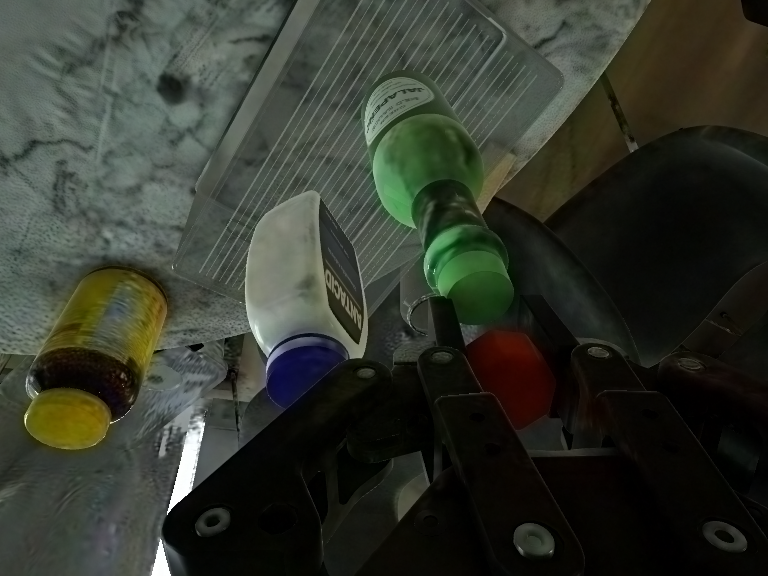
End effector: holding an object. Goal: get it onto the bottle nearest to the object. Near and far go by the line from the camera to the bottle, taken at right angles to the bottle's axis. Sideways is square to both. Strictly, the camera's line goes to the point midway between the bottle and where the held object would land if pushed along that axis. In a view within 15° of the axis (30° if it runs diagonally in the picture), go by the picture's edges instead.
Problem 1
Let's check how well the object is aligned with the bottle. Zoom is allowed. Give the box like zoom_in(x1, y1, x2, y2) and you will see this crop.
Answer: zoom_in(410, 220, 650, 460)
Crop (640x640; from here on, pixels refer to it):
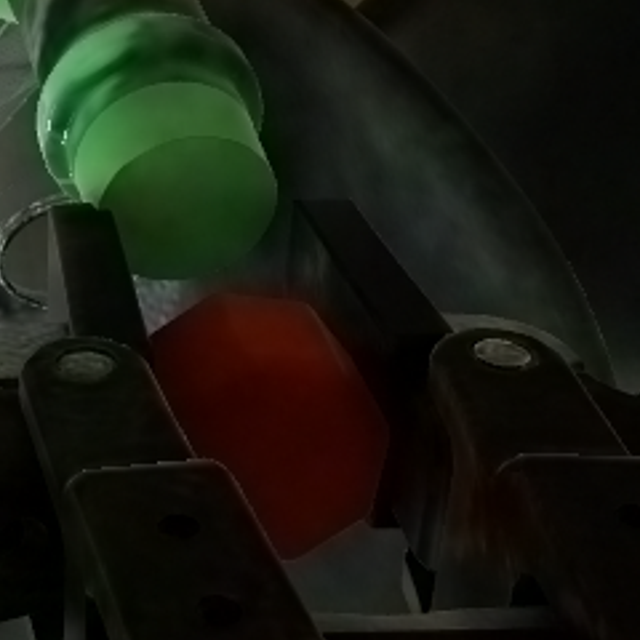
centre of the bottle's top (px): (186, 211)
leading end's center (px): (239, 394)
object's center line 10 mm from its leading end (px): (261, 448)
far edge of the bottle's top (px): (211, 274)
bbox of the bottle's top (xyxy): [94, 135, 277, 282]
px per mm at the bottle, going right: 8.6
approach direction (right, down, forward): [-0.11, -0.60, 0.79]
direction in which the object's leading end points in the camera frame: [-0.01, -0.39, 0.92]
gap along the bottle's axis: 26 mm
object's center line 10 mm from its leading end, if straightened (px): (269, 467)
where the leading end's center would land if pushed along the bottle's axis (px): (177, 238)
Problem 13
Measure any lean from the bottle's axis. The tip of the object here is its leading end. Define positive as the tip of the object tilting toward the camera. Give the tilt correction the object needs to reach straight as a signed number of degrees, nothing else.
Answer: 15
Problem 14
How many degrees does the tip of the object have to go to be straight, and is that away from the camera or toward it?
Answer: 15°, toward the camera
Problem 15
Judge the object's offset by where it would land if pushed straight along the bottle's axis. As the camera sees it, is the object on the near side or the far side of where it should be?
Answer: the far side
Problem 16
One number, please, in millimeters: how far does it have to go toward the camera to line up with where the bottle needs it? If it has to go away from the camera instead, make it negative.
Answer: +3 mm
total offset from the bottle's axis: 4 mm
